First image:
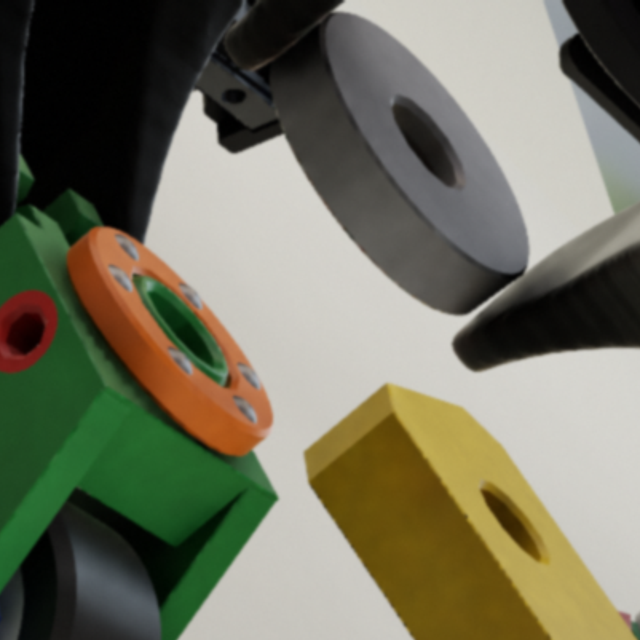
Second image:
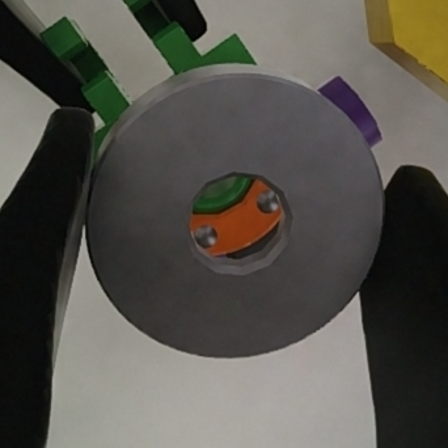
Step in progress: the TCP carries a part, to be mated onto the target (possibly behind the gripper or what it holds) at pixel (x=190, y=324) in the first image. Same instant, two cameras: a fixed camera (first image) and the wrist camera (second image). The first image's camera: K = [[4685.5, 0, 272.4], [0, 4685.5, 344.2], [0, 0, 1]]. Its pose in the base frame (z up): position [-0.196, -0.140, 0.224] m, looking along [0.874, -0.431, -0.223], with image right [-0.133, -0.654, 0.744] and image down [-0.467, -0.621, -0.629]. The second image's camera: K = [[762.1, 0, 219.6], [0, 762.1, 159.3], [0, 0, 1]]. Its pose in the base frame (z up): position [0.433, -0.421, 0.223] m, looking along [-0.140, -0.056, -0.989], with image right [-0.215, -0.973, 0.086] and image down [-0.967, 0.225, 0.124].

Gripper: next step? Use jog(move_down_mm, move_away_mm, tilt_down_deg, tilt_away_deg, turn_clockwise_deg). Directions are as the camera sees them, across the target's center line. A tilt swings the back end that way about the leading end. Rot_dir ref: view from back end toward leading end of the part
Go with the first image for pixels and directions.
jog(-1.6, 1.4, -4, 8, 0)
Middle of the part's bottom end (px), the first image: [373, 183]
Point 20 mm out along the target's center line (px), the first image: [291, 238]
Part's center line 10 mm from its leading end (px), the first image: [425, 144]
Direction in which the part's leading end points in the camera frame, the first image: [-0.75, 0.55, 0.35]
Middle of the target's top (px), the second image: [207, 165]
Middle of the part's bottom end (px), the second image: [229, 202]
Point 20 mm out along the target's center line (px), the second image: [215, 179]
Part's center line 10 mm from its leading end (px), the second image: [238, 223]
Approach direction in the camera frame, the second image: [-0.09, -0.12, 0.99]
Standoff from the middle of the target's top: 34.7 mm
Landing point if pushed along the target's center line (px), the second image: [213, 173]
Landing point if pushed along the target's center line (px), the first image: [195, 334]
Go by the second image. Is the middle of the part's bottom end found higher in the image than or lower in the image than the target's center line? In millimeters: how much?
Lower, 1.7 mm
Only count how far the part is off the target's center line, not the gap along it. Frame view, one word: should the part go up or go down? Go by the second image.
up
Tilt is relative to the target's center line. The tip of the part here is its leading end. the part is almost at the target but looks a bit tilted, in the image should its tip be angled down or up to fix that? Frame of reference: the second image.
its tip should be angled down.
